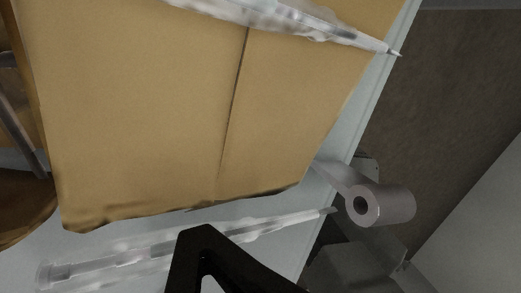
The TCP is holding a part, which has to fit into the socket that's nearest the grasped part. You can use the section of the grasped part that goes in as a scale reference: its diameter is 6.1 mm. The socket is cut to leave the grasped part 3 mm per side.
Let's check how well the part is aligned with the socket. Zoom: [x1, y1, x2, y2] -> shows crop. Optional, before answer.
[300, 160, 400, 260]
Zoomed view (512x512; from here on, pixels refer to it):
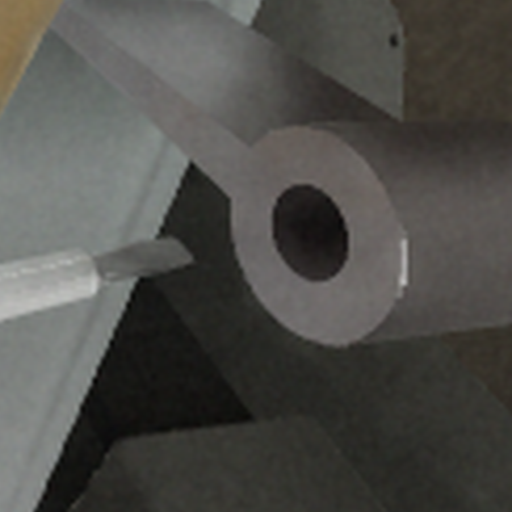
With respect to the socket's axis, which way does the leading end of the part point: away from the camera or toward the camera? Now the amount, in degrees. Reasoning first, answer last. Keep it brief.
If it were straight, the part would be seen about 49° from end-on
It's seen about 47° from end-on
Its rear end leans 49 - 47 = 2° toward the camera, so its leading end points away from the camera
So: 2 deg away
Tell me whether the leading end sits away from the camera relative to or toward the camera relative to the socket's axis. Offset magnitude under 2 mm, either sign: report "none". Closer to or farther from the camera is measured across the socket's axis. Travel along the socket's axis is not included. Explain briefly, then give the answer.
Leading end at (182, 249), socket at (308, 232)
Gap along the axis ≈ 13.0 mm
Pushed straight in, it lands at (259, 243)
Its miss has a component of 51.0 px away from the camera
Scale that way ≈ 5.82 px/mm
Offset = 51.0 / 5.82 = 8.8 mm
So: Away
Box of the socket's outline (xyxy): [271, 183, 348, 282]
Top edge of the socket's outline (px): (298, 184)
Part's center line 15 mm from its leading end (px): (92, 270)
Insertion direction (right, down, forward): [0.93, 0.04, 0.37]
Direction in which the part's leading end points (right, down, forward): [0.90, -0.04, 0.44]
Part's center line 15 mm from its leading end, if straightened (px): (87, 257)
